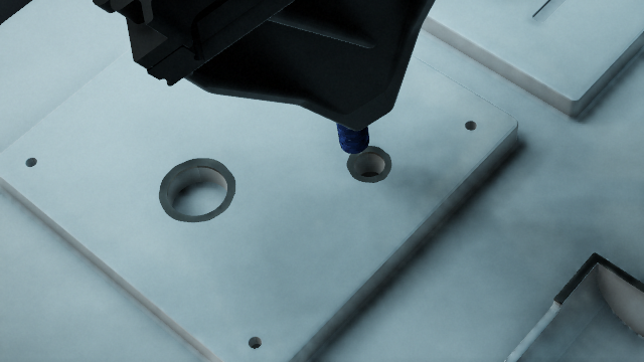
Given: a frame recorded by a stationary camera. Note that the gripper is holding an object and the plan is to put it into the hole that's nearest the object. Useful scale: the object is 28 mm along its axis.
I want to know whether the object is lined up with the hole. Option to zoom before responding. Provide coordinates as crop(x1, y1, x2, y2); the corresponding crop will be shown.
crop(290, 80, 400, 190)
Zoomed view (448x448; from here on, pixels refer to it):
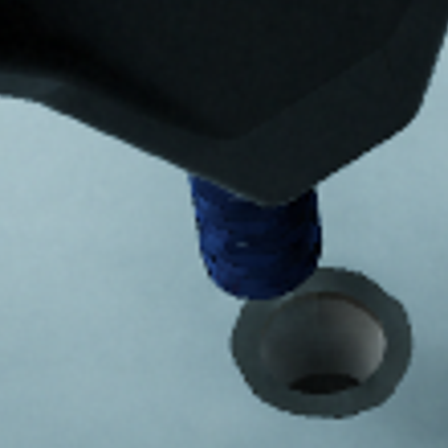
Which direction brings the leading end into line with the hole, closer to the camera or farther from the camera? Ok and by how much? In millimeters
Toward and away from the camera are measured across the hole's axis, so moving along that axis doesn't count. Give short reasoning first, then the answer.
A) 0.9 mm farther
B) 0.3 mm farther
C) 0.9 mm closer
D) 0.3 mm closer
Leading end at [262, 250], hole at [322, 342]
Gap along the axis ≈ 12.3 mm
Pushed straight in, it lands at [269, 356]
Its miss has a component of 10.6 px closer to the camera
Scale that way ≈ 11.77 px/mm
Offset = 10.6 / 11.77 = 0.9 mm
Answer: A
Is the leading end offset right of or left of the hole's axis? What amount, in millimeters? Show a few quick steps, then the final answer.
Leading end at [262, 250], hole at [322, 342]
Gap along the axis ≈ 12.3 mm
Pushed straight in, it lands at [269, 356]
Its miss has a component of 52.9 px left
Scale that way ≈ 14.33 px/mm
Offset = 52.9 / 14.33 = 3.7 mm
Answer: left, 3.7 mm
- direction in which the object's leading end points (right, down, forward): [0.11, 0.54, 0.83]
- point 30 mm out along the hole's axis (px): [306, 70]
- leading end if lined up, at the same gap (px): [315, 235]
